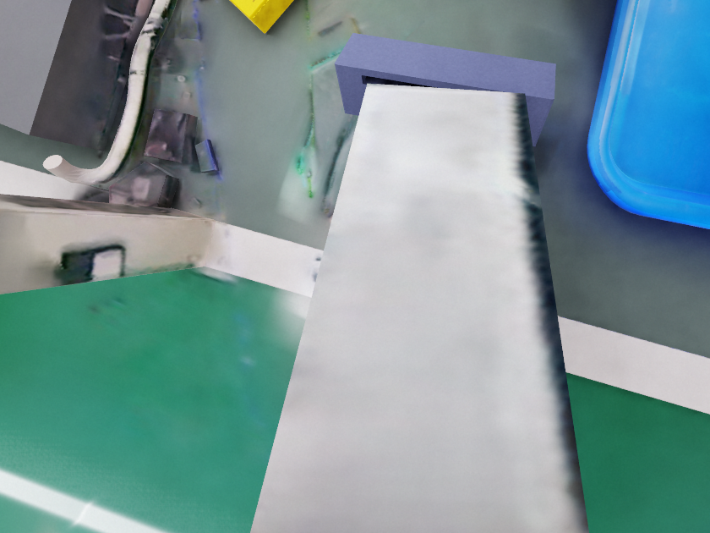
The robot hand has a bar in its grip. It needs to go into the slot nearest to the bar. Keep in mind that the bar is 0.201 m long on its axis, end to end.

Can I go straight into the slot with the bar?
Not yet. Swing the bar's back end 8 degrees left and 3 degrees farther from the camera, pivoting on its leading end. Shift the bar 11 mm left and 23 mm farther from the camera. Then push it straight in.
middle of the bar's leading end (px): (445, 92)
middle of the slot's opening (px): (425, 90)
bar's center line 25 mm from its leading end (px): (443, 126)
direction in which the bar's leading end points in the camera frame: [0.07, -0.84, 0.54]
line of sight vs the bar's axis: 35 degrees
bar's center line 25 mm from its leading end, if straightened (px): (435, 126)
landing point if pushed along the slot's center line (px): (454, 62)
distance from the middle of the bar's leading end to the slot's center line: 25 mm
